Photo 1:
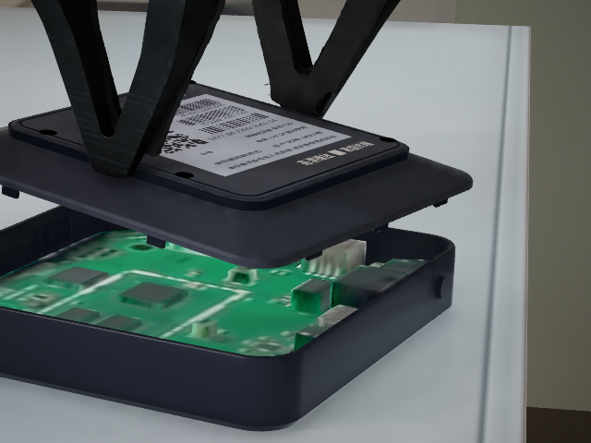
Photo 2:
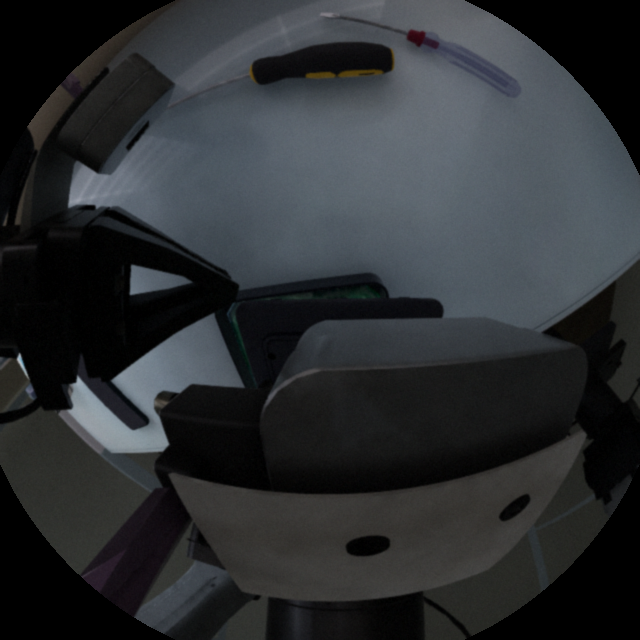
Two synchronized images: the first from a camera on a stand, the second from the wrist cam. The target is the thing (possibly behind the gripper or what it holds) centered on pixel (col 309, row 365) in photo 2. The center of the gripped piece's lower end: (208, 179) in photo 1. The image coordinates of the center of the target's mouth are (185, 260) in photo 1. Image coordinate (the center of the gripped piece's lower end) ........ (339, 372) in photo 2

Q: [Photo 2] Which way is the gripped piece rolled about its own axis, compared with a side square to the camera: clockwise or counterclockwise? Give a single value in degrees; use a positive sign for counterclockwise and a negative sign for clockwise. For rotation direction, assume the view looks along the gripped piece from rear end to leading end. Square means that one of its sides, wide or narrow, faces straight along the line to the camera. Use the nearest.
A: -3
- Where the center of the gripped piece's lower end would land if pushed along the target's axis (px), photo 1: (207, 236)
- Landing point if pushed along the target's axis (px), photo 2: (339, 356)
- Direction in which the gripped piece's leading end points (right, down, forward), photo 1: [-0.12, 0.94, 0.32]
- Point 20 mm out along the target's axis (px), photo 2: (306, 386)
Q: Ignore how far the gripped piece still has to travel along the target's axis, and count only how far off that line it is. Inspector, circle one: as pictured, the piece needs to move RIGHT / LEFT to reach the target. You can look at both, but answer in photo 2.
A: Left
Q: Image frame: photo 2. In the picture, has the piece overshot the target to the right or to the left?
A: It has overshot to the right.
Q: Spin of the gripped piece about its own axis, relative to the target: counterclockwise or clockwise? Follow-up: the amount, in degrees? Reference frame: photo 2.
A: Clockwise, 7°
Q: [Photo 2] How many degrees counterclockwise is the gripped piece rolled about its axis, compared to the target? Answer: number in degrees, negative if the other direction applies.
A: -7
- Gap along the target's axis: 15.7 mm
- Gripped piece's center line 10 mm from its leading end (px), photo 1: (212, 142)
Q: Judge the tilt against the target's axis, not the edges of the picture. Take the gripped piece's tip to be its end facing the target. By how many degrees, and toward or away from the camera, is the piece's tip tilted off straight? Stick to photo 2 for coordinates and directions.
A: 6 degrees, toward the camera.
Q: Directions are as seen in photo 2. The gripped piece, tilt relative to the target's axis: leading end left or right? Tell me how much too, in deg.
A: Left, 1°
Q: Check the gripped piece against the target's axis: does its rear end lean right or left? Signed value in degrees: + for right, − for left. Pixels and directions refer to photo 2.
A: 1
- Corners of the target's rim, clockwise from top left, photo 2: (212, 305), (386, 282), (385, 407), (260, 415)
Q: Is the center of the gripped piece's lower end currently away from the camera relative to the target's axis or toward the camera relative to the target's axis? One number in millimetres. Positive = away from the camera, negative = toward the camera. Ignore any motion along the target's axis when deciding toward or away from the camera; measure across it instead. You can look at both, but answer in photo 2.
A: -9.0
